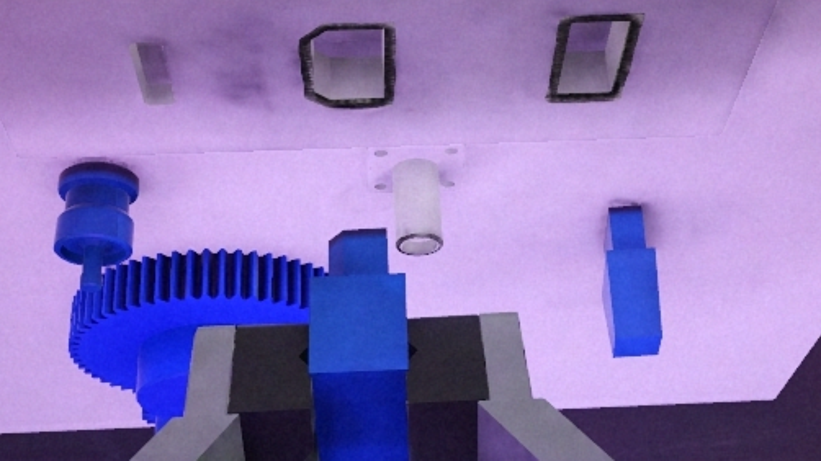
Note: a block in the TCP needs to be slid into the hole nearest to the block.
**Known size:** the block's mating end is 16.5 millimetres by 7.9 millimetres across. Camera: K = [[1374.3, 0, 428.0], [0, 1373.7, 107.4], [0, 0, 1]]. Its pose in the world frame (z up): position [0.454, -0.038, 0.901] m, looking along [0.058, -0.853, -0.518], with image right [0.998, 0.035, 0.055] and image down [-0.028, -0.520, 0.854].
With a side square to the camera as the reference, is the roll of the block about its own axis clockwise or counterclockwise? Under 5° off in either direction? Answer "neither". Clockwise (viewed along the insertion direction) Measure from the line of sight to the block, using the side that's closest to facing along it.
neither
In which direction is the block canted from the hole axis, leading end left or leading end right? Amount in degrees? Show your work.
Leading end at (359, 270)
20 mm back along its center line: (362, 387)
If it were straight, that would be at (363, 411)
The difference has a component of 1.1 px left
At about 7.84 px/mm, that's 1.1 / 7.84 = 0.1 mm
Its rear end leans asin(0.1 / 20) = 0° that way
Answer: 0°
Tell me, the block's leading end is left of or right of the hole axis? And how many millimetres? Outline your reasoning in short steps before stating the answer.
Leading end at (359, 270), hole at (348, 67)
Gap along the axis ≈ 33.0 mm
Pushed straight in, it lands at (353, 68)
Its miss has a component of 4.7 px right
Scale that way ≈ 6.7 px/mm
Offset = 4.7 / 6.7 = 0.7 mm
Answer: Right, 0.7 mm
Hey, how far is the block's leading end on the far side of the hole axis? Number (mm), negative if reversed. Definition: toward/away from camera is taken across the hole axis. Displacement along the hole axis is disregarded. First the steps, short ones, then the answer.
Leading end at (359, 270), hole at (348, 67)
Gap along the axis ≈ 33.0 mm
Pushed straight in, it lands at (353, 68)
Its miss has a component of 0.7 px away from the camera
Scale that way ≈ 3.65 px/mm
Offset = 0.7 / 3.65 = 0.2 mm
Answer: 0.2
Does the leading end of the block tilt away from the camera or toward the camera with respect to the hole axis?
Away
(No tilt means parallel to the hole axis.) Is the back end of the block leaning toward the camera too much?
Yes
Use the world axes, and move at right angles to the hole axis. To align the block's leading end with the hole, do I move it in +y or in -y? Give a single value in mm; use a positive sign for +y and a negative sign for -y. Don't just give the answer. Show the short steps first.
Move right ≈ -0.7 mm, along [1.00, 0.00, 0.00]
Move away from the camera ≈ -0.2 mm, along [0.00, -1.00, 0.00]
y: -0.7 × 0.0 + -0.2 × -1.0 = 0.2 mm
Answer: 0.2
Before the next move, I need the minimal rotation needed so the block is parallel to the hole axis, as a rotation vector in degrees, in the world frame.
[18, 0, 0]
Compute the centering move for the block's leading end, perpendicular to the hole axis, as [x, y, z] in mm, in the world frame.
[-0.7, 0.2, 0.0]
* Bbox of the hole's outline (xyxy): [310, 29, 384, 103]
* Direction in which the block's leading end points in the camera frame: [-0.05, -0.65, 0.76]
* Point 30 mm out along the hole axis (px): (353, 250)
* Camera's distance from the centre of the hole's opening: 20.6 cm
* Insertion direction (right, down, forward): [-0.05, -0.85, 0.52]
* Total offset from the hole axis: 0.7 mm
